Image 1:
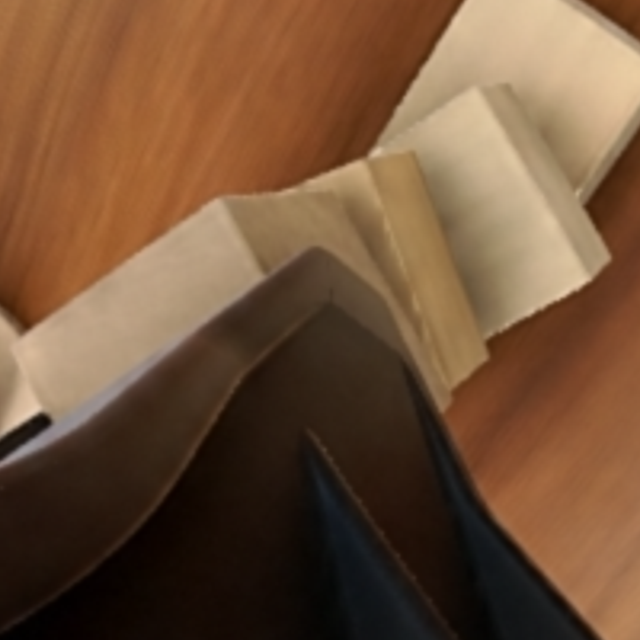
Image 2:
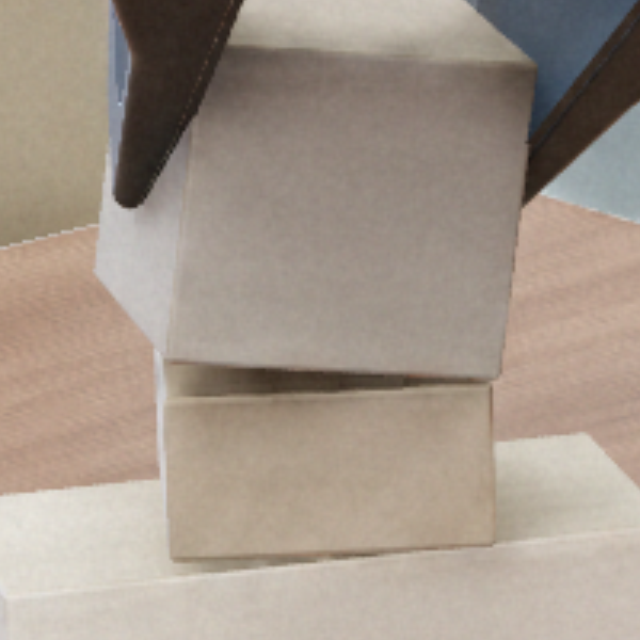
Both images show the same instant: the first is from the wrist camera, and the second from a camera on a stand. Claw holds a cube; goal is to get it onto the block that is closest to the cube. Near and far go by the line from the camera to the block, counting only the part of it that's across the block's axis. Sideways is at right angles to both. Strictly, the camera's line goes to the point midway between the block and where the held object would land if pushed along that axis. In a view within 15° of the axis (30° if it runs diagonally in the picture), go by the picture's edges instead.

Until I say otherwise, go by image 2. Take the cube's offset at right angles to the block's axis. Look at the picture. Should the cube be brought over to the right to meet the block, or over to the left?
right
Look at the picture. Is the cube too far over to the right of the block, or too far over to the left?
left
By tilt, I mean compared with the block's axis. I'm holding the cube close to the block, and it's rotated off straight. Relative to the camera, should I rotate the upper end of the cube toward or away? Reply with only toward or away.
toward
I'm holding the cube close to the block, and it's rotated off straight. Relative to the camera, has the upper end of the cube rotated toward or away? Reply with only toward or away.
away
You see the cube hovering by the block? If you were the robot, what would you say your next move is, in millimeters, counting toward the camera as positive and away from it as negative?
-4 mm
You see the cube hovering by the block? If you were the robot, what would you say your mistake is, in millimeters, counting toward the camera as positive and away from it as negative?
+4 mm
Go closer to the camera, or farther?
Farther.
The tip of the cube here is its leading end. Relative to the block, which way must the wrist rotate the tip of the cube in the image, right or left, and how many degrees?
Right, 9 degrees
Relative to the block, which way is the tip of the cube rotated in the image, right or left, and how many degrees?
Left, 9 degrees
